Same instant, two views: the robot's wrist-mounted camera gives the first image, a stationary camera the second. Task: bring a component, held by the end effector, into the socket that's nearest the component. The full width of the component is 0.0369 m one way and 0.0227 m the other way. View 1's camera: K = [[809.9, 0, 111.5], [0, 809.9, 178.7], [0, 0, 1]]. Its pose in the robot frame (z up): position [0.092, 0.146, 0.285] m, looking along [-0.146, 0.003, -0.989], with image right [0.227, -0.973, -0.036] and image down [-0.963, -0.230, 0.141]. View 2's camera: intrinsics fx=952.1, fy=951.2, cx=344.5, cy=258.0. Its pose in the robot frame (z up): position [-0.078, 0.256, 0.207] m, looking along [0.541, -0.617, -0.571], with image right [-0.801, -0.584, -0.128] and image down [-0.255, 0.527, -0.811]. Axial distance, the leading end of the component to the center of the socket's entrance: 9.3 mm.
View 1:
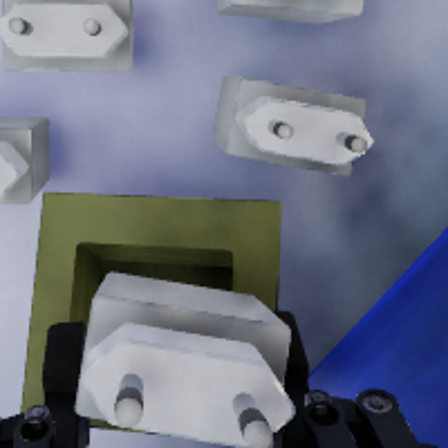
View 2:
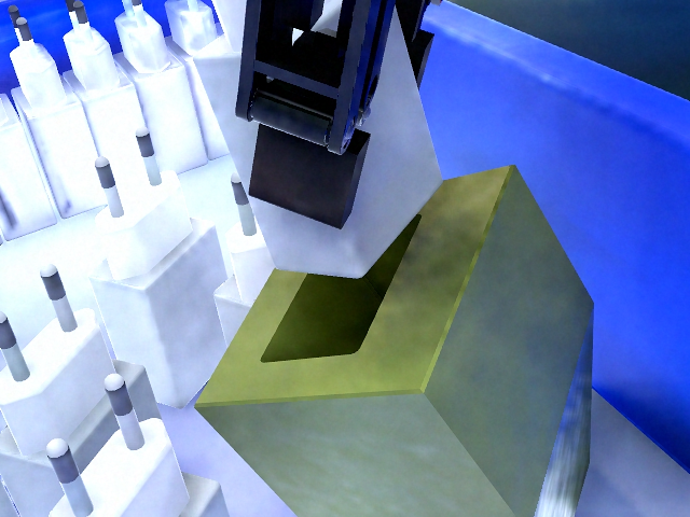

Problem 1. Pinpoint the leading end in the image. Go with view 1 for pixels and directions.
[174, 329]
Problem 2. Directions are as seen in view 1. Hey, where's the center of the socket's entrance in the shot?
[149, 298]
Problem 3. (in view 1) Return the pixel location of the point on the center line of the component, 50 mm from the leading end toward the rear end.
[183, 373]
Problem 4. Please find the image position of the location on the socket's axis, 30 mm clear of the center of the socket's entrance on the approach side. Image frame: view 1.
[130, 285]
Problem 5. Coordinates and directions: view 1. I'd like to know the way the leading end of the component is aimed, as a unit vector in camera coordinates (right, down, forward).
[0.05, 0.03, 1.00]
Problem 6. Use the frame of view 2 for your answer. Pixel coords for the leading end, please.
[362, 225]
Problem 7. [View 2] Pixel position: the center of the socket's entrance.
[342, 286]
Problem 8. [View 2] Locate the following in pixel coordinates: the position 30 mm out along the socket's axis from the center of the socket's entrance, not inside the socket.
[266, 185]
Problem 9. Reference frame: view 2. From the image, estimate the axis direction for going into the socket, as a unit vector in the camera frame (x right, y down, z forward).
[0.52, 0.70, 0.49]
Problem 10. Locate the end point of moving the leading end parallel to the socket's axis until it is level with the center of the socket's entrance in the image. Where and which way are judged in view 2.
[383, 256]
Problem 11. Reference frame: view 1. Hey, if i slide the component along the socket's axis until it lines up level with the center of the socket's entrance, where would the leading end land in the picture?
[178, 331]
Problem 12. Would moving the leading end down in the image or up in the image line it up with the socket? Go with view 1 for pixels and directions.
up
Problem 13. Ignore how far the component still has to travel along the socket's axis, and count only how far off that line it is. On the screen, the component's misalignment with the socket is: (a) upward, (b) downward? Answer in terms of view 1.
(b) downward
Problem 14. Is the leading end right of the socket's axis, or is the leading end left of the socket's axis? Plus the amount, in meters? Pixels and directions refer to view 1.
right, 0.007 m
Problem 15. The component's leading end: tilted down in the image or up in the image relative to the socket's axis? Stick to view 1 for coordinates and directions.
up
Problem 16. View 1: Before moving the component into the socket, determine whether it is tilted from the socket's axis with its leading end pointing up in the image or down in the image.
up
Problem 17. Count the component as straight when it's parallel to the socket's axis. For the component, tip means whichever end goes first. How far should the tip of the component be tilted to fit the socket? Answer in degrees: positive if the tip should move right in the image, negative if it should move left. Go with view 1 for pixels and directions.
+8°
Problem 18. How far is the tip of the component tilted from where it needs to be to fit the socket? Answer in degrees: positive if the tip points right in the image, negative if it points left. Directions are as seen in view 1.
-8°
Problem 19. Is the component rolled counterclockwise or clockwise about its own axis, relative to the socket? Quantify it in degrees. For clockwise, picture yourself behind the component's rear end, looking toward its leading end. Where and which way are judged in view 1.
clockwise, 6 deg
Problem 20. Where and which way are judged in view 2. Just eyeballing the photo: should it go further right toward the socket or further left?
It should go further left.
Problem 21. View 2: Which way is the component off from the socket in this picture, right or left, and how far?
Right, 11 mm
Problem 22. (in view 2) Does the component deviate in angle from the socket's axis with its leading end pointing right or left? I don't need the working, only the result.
left
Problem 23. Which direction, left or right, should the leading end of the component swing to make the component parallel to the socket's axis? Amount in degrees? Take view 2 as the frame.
right, 15 deg
